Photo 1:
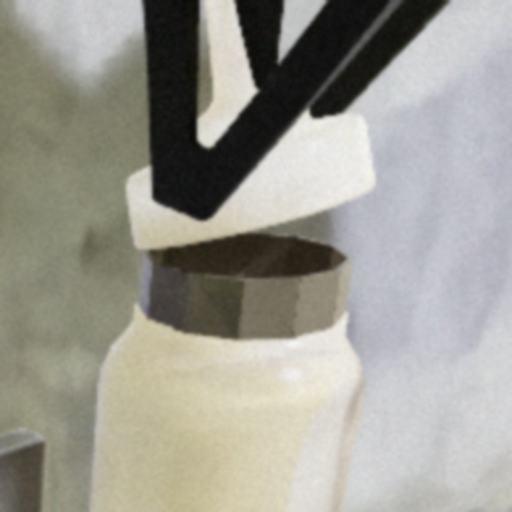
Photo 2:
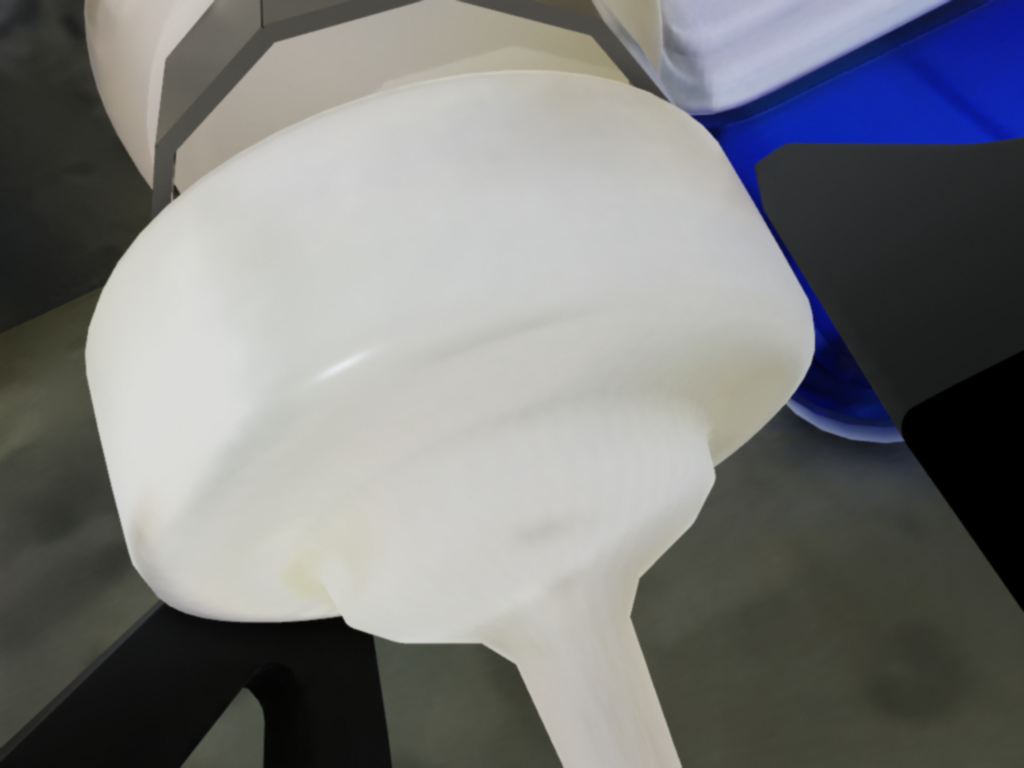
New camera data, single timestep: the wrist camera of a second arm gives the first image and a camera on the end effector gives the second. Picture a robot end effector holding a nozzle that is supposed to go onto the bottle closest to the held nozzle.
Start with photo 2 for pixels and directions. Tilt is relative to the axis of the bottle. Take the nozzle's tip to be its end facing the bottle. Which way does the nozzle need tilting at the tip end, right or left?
Right
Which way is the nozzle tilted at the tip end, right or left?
Left
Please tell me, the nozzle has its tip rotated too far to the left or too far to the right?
Too far to the left.
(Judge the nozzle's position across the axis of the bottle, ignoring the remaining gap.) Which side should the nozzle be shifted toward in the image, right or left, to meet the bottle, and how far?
Right, 1 mm
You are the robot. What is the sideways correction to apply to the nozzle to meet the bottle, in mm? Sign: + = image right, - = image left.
+1 mm
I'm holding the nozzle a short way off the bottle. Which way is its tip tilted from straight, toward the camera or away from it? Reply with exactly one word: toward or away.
toward
